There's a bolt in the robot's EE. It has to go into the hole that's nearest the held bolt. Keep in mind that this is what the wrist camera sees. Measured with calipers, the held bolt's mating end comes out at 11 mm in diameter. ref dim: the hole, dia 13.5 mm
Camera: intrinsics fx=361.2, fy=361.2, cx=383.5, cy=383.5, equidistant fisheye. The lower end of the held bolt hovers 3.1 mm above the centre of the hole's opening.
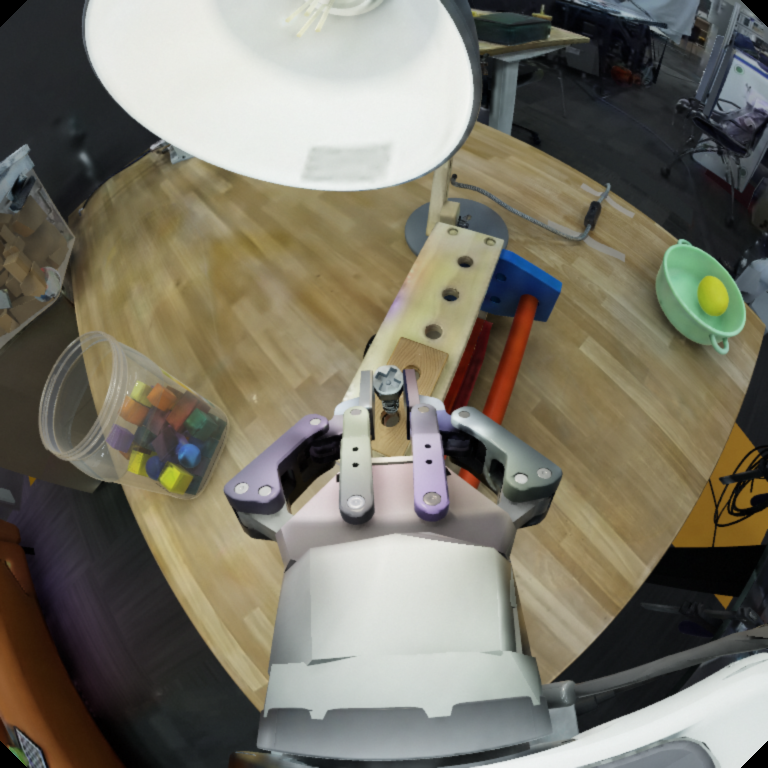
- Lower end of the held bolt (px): (391, 409)
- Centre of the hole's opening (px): (389, 417)
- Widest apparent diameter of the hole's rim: 19 px
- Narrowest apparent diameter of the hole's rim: 18 px
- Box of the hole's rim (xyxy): [380, 408, 399, 427]
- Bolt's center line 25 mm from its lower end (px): (389, 396)
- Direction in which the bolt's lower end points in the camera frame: [0.06, 0.40, 0.92]
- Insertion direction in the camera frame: [0.12, 0.38, 0.92]
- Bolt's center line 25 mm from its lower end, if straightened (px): (387, 396)

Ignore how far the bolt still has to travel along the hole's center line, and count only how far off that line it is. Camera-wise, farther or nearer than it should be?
Farther

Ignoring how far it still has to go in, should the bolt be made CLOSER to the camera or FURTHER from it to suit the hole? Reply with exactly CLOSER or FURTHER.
CLOSER

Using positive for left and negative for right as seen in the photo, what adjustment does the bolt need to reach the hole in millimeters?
+3 mm

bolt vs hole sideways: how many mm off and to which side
3 mm, right

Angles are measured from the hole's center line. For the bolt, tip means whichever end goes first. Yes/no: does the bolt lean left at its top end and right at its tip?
no

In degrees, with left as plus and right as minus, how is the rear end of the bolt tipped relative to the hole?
-3.8°
